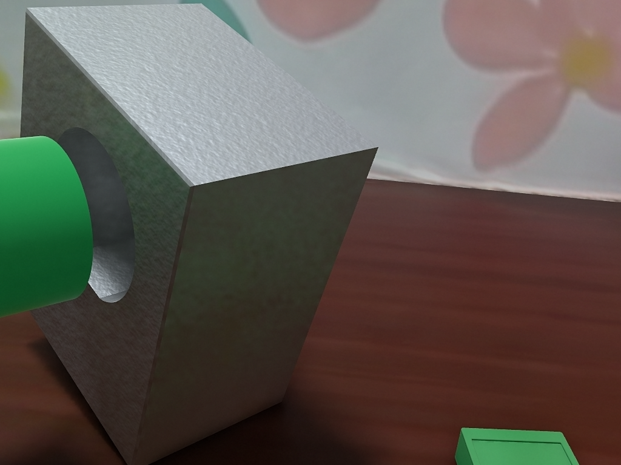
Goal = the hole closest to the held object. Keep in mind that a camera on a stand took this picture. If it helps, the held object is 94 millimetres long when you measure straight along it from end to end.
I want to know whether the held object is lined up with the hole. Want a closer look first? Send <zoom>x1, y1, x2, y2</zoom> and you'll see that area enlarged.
<zoom>0, 0, 340, 340</zoom>
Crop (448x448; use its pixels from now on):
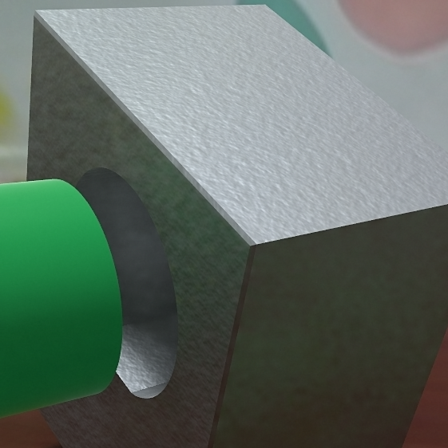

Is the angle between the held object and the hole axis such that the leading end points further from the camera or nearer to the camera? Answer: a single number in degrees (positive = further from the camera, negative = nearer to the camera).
2.0

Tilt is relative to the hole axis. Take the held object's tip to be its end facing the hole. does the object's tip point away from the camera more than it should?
yes

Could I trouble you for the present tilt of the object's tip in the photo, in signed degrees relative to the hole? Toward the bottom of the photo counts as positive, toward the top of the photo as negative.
+2.2°

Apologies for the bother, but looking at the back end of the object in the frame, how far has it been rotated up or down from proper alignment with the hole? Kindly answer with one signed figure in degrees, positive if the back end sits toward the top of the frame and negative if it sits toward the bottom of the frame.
+2.2°

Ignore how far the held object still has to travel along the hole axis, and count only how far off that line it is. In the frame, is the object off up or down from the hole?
up

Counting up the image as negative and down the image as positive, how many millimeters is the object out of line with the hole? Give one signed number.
-1 mm
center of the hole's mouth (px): (118, 285)
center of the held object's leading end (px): (69, 288)
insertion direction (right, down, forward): [0.74, -0.22, 0.63]

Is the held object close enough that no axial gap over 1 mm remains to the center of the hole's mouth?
no
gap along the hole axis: 10 mm
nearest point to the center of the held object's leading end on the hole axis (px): (68, 295)
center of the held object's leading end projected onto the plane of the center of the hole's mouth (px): (119, 277)
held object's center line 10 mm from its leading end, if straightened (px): (17, 299)
